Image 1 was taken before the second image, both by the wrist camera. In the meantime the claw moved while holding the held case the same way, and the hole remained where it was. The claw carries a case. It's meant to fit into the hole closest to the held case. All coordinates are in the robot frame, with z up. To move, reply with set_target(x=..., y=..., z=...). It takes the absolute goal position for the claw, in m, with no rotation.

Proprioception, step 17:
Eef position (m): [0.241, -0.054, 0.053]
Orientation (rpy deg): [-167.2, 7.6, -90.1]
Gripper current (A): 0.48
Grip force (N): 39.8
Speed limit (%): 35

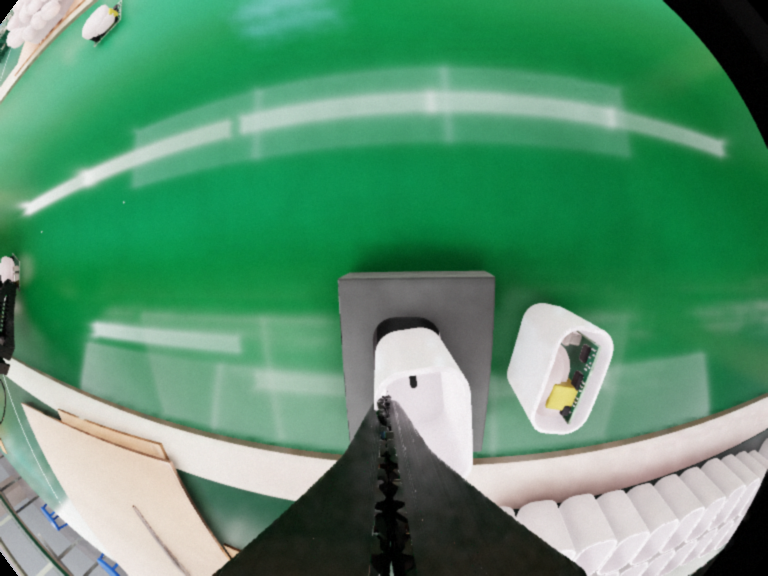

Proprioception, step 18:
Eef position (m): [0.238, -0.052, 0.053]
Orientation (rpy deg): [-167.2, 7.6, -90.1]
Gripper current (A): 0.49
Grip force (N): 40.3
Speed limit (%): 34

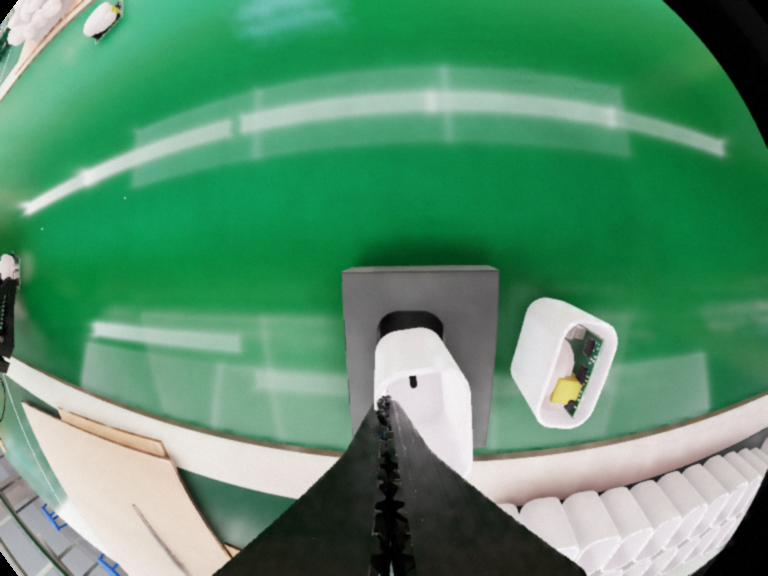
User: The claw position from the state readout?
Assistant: [0.238, -0.052, 0.053]
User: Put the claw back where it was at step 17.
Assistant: set_target(x=0.241, y=-0.054, z=0.053)
